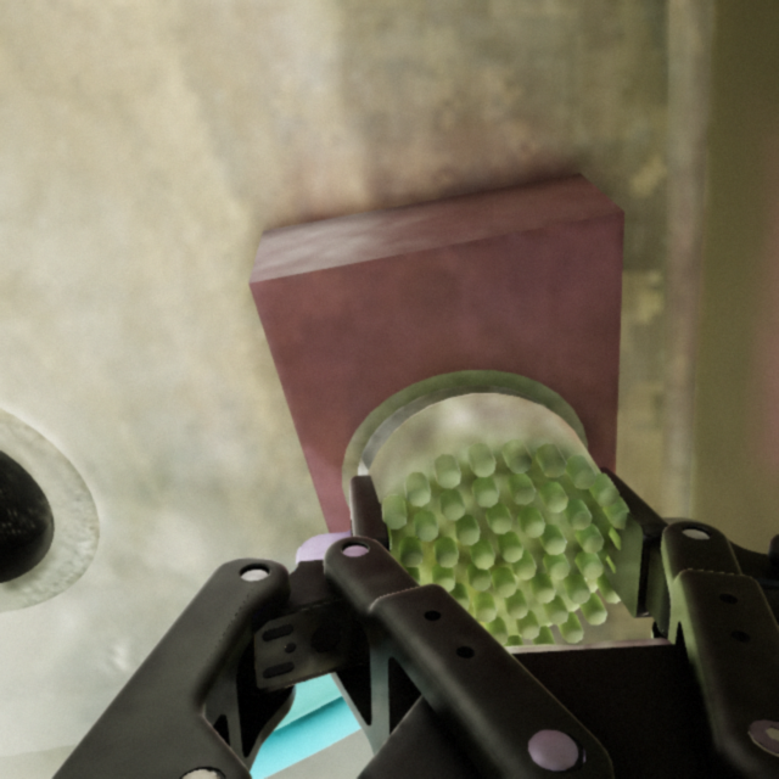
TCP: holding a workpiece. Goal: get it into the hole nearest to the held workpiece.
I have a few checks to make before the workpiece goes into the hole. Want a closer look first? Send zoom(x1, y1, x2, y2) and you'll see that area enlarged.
zoom(220, 220, 620, 620)
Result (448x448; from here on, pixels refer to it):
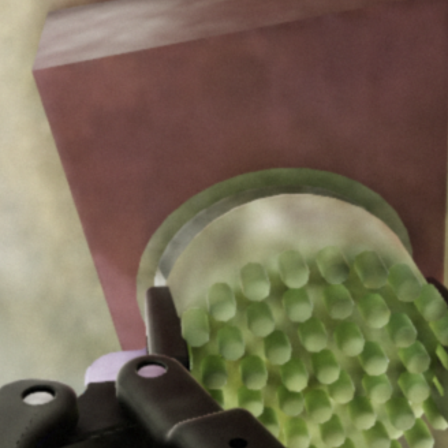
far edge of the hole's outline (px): [295, 365]
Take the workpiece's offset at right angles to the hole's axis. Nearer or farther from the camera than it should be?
nearer
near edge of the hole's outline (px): [250, 189]
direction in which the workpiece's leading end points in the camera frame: [-0.07, -0.45, 0.89]
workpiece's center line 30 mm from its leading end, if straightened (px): [310, 393]
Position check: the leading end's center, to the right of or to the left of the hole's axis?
right
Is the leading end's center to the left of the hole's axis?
no
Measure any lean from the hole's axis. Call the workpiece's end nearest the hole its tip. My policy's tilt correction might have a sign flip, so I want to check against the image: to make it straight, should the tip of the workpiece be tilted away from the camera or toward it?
The tip should be tilted toward the camera.
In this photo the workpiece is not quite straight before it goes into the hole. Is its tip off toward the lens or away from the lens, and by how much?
Away from the lens, 6.8°
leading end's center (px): [284, 297]
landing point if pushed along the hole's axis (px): [277, 270]
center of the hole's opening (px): [274, 285]
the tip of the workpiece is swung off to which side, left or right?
left
